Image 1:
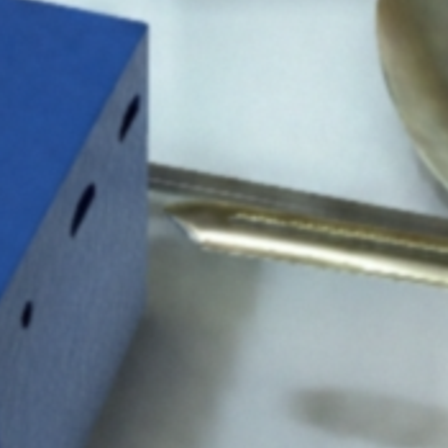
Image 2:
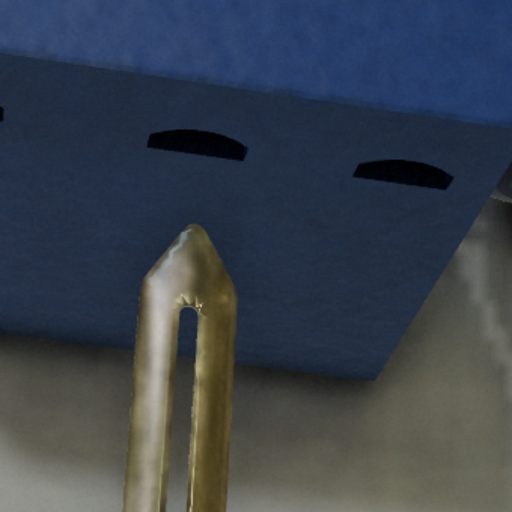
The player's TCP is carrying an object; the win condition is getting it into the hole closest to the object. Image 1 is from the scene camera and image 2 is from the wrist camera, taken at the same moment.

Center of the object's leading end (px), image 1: (163, 208)
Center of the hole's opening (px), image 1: (82, 206)
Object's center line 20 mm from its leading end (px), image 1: (304, 236)
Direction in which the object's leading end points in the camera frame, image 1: [-0.98, -0.20, 0.03]
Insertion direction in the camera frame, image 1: [-0.98, -0.20, 0.02]
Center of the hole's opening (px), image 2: (198, 142)
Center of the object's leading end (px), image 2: (195, 225)
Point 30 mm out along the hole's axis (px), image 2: (177, 404)
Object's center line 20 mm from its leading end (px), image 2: (181, 406)
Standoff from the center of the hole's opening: 12 mm
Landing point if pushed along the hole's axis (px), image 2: (202, 126)
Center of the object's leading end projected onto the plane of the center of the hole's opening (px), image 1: (81, 191)
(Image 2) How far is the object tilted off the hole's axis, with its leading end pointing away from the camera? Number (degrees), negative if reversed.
0
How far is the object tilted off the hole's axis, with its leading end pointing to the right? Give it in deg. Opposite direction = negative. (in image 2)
0
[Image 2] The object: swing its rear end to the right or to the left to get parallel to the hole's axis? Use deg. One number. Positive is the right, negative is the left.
0
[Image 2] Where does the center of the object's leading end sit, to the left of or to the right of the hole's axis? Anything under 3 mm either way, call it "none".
none
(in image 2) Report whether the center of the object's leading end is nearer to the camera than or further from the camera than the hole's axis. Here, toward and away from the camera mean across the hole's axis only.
Nearer
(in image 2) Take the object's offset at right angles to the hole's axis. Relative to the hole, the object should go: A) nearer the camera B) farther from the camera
B
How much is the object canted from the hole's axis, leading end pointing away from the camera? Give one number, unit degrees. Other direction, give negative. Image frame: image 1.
0
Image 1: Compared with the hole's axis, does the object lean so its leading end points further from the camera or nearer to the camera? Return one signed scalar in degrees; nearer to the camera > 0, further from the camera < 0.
0
